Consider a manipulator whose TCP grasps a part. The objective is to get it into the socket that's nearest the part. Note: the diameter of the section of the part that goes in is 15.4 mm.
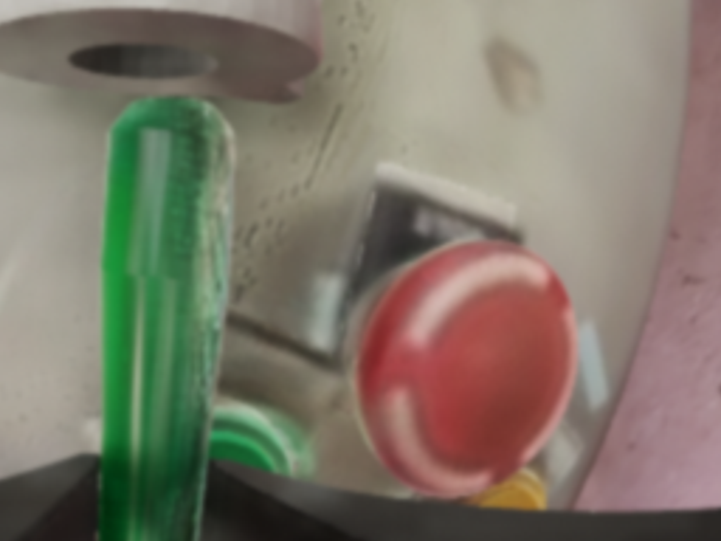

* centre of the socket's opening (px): (143,63)
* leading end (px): (173,99)
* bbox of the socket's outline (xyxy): [68, 43, 217, 78]
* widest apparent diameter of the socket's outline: 150 px
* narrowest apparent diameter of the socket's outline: 34 px
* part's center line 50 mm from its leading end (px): (151,493)
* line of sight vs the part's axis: 80 deg
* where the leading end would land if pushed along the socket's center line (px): (174,62)
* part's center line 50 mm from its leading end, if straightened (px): (153,493)
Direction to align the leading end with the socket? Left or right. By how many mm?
left, 4 mm
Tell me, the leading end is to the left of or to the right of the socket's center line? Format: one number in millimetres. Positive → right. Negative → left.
4
